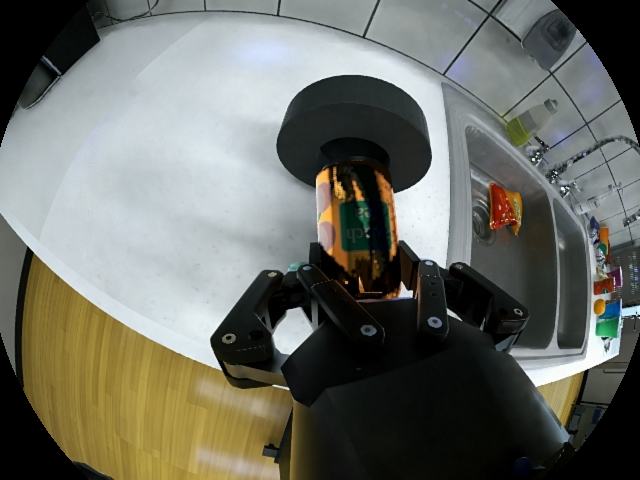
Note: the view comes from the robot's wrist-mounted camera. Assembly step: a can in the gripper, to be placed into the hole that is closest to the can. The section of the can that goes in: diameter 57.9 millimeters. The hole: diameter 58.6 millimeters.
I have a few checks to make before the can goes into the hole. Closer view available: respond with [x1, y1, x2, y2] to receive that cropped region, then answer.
[210, 90, 490, 370]
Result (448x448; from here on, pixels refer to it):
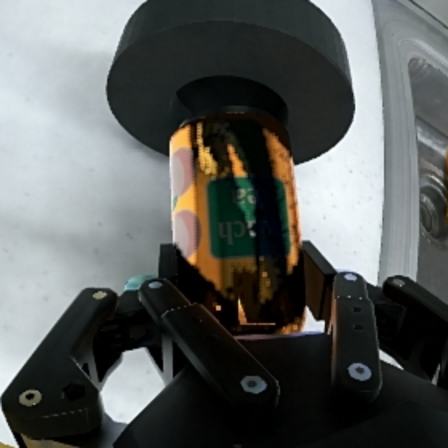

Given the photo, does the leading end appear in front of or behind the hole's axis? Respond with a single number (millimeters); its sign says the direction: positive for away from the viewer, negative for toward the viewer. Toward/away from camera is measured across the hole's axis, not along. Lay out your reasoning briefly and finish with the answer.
Leading end at (228, 128), hole at (229, 115)
Gap along the axis ≈ 6.4 mm
Pushed straight in, it lands at (229, 118)
Its miss has a component of 3.2 px away from the viewer
Scale that way ≈ 1.16 px/mm
Offset = 3.2 / 1.16 = 2.8 mm
Answer: +2.8

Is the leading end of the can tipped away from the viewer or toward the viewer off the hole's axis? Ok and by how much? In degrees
toward, 8°

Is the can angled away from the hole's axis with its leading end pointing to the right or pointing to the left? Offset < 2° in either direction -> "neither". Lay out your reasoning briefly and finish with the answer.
Leading end at (228, 128)
50 mm back along its center line: (236, 229)
If it were straight, that would be at (218, 225)
The difference has a component of 18.5 px to the right
At about 2.25 px/mm, that's 18.5 / 2.25 = 8.2 mm
Its tail end leans asin(8.2 / 50) = 9° that way, so its leading end points to the left
Answer: left
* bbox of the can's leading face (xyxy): [178, 104, 278, 148]
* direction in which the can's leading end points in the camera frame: [-0.04, -0.99, 0.16]
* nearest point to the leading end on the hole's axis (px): (228, 125)
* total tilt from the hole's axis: 12°
